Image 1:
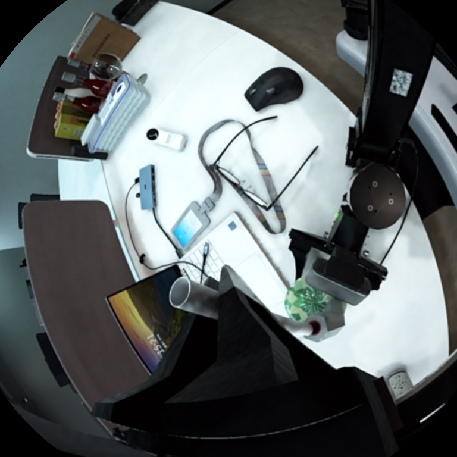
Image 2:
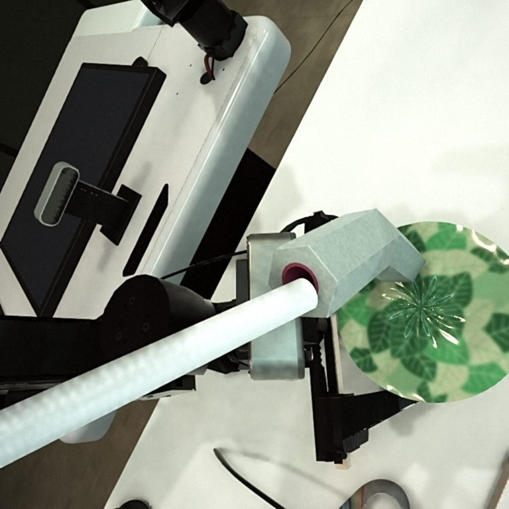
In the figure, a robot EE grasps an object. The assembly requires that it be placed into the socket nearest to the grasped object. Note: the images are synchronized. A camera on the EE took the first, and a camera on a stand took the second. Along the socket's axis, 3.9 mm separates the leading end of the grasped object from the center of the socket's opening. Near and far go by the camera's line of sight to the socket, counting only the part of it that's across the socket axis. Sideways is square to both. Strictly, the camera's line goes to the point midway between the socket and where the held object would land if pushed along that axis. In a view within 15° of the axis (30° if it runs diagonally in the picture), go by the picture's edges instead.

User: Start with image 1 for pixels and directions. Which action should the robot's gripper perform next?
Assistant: Tilt the object's rear end 7° toward the bottom of the picture and 13° further from the camera, pivoting on its leading end. Shift the object 5.3 mm nearer to the camera. Then push it straight in.
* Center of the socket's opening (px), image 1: [314, 327]
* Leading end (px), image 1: [307, 329]
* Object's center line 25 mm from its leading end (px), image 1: [299, 328]
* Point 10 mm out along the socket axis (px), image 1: [309, 329]
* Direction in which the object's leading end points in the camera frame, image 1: [0.61, 0.50, 0.62]
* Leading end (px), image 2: [305, 293]
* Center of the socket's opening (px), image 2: [299, 283]
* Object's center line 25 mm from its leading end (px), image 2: [246, 322]
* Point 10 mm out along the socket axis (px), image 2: [283, 293]
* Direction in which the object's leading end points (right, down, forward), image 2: [0.81, -0.30, 0.50]
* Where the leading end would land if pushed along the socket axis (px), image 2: [312, 289]
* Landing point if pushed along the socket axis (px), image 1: [309, 329]
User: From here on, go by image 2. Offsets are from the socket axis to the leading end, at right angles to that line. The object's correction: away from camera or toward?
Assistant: Away from the camera.
